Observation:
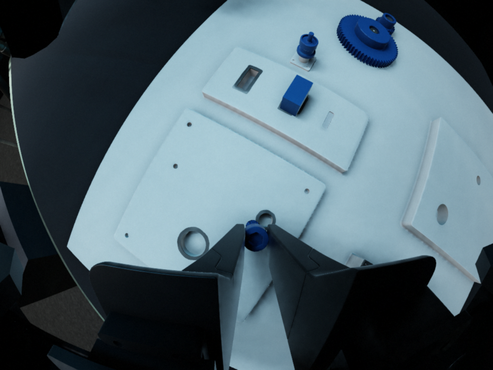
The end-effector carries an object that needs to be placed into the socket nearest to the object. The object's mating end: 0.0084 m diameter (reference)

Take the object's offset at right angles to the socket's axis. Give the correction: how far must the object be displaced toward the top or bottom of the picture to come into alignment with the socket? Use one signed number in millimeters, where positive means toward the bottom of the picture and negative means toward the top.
-4 mm
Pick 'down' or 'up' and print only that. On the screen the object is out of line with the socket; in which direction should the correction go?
up
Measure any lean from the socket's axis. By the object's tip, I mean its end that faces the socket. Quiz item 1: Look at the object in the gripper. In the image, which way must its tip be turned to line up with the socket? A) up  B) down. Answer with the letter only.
B
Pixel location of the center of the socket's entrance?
(265, 220)
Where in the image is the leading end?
(252, 226)
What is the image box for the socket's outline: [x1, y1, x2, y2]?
[258, 213, 272, 227]
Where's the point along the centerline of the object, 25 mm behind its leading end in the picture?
(255, 236)
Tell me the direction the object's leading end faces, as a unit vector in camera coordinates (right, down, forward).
[-0.03, -0.02, 1.00]
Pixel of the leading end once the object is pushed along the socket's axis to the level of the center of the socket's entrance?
(252, 225)
